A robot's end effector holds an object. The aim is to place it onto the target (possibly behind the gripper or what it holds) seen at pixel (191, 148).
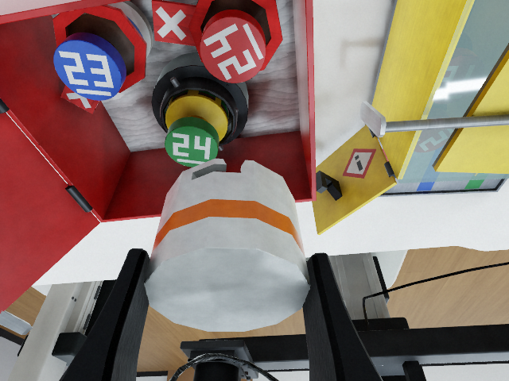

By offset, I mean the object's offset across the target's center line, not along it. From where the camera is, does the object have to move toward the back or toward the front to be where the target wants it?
back

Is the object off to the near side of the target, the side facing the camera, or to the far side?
near

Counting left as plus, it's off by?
-26.1 mm

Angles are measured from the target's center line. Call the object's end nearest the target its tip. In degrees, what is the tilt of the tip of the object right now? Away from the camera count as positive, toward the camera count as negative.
+5°
